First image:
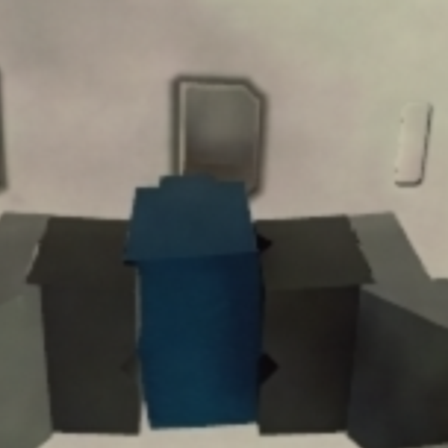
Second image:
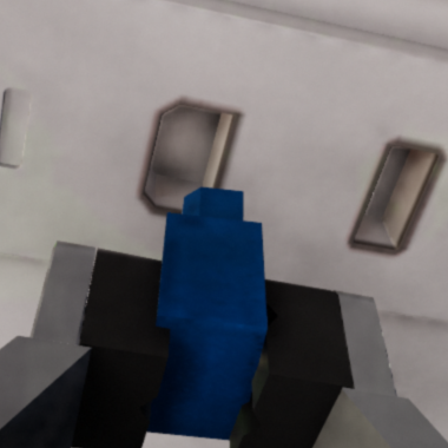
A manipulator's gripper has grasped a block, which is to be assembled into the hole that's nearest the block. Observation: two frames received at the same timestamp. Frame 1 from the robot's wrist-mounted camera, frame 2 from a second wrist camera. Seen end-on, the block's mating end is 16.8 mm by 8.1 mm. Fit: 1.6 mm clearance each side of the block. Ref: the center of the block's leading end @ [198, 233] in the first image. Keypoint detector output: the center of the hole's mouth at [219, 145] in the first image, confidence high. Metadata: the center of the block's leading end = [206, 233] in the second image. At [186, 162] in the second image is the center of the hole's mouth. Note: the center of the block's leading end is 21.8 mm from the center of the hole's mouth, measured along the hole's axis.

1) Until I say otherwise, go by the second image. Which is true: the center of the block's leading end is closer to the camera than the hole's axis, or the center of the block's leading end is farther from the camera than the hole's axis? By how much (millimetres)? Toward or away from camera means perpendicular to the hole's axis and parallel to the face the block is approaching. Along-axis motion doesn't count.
Closer, 0.4 mm

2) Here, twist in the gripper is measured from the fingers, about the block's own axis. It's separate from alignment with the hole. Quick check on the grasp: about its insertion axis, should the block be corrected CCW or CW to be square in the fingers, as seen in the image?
CW

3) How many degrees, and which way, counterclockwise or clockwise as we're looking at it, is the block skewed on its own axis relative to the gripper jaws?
5 degrees counterclockwise

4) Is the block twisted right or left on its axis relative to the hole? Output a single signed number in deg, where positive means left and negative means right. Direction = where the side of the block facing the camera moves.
+6

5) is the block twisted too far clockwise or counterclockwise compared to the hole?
counterclockwise

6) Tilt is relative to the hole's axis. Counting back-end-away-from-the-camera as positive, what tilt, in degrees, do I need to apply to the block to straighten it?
-6 degrees

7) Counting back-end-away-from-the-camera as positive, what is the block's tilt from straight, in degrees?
6 degrees

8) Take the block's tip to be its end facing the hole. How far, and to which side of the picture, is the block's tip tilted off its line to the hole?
5° to the right

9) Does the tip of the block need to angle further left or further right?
Further left
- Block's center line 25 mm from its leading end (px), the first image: [201, 344]
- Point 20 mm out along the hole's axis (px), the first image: [214, 219]
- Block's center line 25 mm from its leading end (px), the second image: [201, 376]
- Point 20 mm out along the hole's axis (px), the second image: [192, 230]
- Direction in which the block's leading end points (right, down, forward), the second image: [0.02, -0.60, 0.80]
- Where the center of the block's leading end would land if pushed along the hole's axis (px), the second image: [198, 158]
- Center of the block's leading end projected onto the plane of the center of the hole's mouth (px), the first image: [206, 151]
